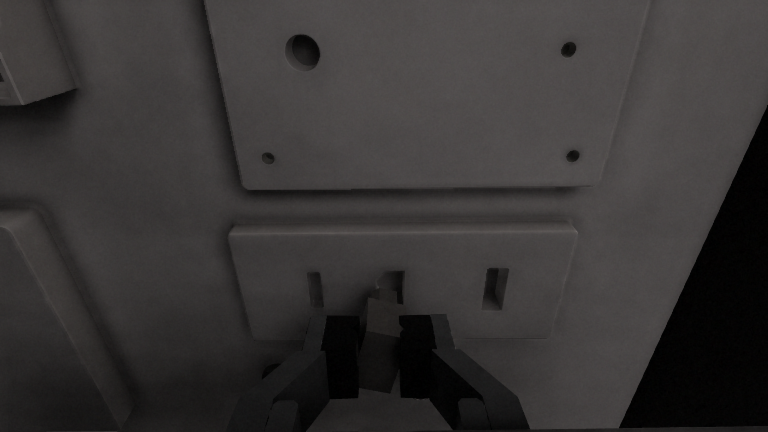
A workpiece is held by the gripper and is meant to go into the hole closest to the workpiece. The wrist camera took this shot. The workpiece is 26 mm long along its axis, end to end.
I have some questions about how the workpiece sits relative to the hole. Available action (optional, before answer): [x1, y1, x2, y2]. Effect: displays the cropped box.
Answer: [280, 230, 440, 390]
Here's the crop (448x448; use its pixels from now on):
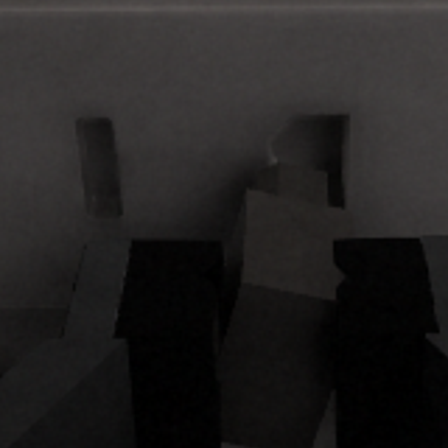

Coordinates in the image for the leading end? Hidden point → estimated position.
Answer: (277, 219)

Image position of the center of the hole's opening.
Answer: (308, 172)

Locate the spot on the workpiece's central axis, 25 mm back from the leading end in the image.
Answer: (276, 367)

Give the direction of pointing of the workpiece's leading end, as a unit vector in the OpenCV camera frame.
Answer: [-0.01, -0.40, 0.92]

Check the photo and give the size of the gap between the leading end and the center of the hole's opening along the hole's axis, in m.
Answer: 0.0071 m

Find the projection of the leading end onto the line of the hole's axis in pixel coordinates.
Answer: (309, 210)

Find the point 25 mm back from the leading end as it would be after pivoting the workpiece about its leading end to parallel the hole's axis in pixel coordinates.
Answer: (274, 387)

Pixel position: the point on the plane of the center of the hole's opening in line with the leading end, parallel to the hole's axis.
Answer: (277, 181)

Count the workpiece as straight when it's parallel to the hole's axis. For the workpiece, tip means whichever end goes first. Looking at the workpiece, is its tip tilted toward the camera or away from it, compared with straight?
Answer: away

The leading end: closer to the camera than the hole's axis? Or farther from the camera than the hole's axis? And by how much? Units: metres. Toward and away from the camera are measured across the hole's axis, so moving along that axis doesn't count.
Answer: farther, 0.0015 m

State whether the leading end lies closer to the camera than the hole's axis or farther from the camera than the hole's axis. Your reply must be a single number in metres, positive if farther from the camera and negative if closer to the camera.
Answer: 0.0015
